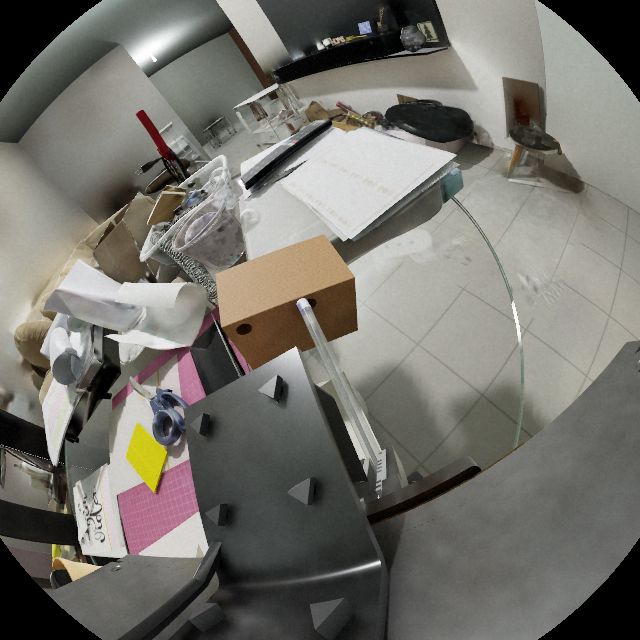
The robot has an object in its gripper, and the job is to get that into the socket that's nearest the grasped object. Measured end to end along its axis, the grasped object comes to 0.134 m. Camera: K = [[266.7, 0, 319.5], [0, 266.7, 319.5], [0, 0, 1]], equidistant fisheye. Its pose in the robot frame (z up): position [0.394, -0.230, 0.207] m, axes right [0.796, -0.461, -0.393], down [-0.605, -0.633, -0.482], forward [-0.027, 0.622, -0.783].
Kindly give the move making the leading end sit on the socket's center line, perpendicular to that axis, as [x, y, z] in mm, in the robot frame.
[2.0, -0.3, -9.9]
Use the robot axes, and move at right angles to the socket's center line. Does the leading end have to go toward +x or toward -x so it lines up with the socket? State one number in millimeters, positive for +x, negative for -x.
2
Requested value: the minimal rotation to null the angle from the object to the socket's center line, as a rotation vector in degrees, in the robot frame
[0, 0, -1]
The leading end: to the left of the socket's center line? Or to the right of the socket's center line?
left
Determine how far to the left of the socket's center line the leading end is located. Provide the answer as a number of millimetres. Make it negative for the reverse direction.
4
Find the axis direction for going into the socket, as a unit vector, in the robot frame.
[0.15, 0.99, 0.00]
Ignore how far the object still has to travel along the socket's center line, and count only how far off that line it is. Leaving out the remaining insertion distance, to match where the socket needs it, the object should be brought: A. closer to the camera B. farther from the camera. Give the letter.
B
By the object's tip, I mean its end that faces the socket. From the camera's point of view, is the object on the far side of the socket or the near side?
The near side
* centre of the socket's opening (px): (308, 304)
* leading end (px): (301, 302)
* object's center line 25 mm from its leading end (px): (313, 328)
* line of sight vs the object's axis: 47°
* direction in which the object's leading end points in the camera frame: [-0.35, -0.71, 0.61]
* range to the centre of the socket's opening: 19.3 cm
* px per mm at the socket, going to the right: 1.4
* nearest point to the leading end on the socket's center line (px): (310, 308)
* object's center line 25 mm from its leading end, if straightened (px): (313, 329)
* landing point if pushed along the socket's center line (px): (300, 298)
